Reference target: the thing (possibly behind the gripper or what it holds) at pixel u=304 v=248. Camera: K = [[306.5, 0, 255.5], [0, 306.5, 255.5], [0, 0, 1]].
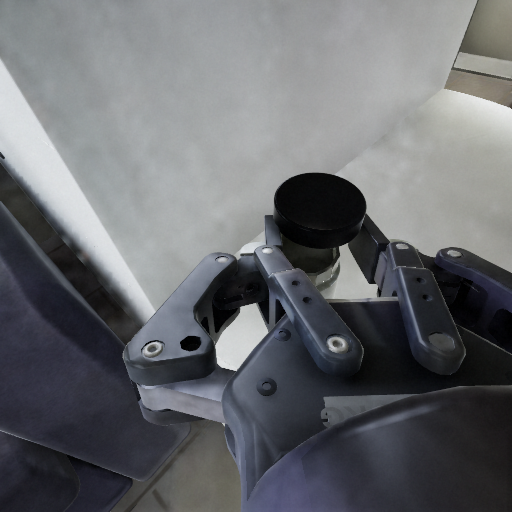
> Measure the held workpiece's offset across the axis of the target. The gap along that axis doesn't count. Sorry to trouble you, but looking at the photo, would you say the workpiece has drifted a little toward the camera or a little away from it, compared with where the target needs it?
away
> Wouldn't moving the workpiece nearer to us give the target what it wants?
Yes
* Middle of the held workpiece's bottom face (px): x=316, y=216
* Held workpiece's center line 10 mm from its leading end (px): x=319, y=201
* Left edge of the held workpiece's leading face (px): x=273, y=211
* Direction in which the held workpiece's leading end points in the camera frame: [0.02, 0.64, 0.77]
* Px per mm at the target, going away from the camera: 1.3
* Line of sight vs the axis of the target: 42 deg
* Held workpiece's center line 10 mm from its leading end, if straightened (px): x=318, y=201
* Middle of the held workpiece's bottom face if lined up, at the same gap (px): x=307, y=221
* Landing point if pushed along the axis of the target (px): x=313, y=244
